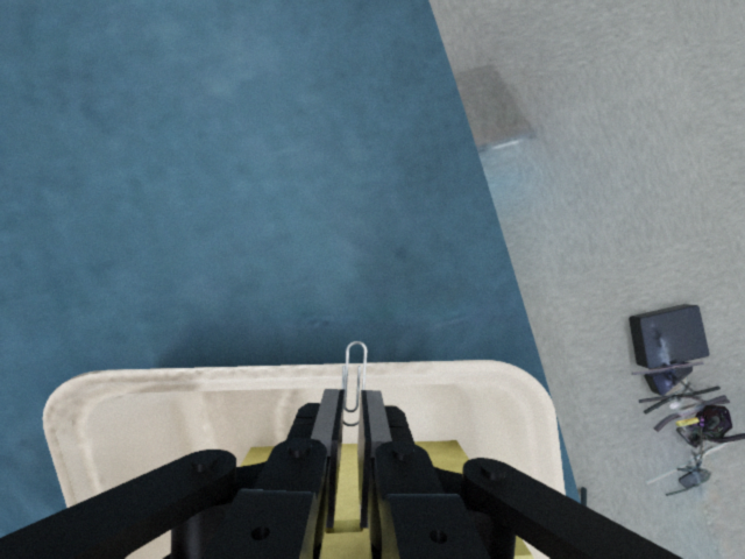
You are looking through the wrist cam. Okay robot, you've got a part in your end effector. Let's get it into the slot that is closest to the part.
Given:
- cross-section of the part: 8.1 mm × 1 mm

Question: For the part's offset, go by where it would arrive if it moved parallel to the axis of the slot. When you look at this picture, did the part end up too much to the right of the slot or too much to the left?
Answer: right
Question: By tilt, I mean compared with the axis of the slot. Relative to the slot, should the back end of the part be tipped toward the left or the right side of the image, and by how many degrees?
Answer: Toward the left side, 4 degrees
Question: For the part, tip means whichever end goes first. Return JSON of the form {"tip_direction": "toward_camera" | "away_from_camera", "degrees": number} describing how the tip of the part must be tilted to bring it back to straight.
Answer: {"tip_direction": "toward_camera", "degrees": 7}
